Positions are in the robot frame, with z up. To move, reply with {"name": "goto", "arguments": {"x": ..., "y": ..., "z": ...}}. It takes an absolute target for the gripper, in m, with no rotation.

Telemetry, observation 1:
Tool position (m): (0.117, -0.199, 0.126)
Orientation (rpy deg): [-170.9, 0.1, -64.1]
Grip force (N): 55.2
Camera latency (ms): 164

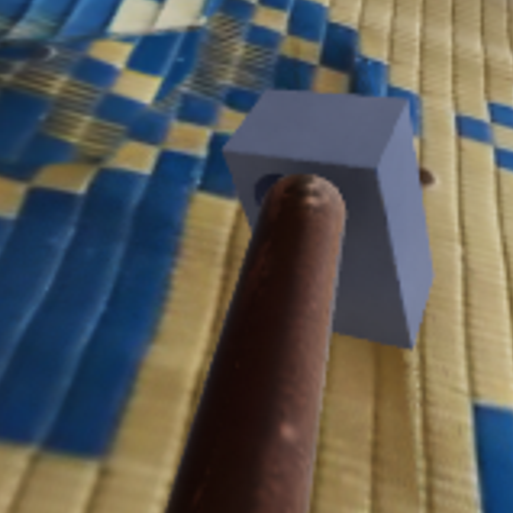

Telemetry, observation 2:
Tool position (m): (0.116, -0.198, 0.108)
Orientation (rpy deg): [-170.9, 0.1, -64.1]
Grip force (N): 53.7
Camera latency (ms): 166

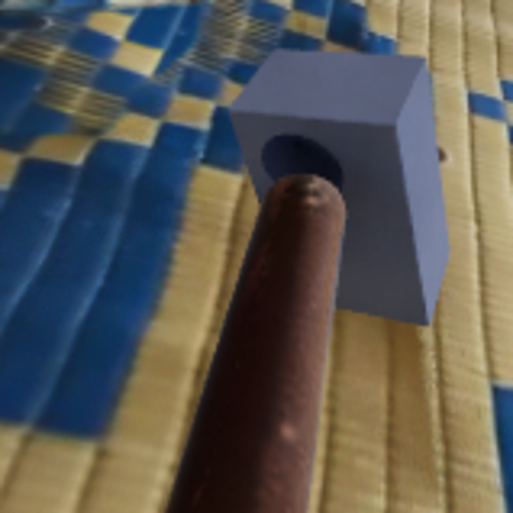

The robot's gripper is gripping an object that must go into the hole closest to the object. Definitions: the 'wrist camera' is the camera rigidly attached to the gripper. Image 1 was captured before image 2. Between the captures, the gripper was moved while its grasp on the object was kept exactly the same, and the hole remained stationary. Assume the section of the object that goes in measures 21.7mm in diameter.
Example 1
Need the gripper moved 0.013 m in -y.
{"name": "goto", "arguments": {"x": 0.116, "y": -0.211, "z": 0.108}}

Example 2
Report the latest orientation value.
[-170.9, 0.1, -64.1]

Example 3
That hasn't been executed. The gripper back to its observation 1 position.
{"name": "goto", "arguments": {"x": 0.117, "y": -0.199, "z": 0.126}}
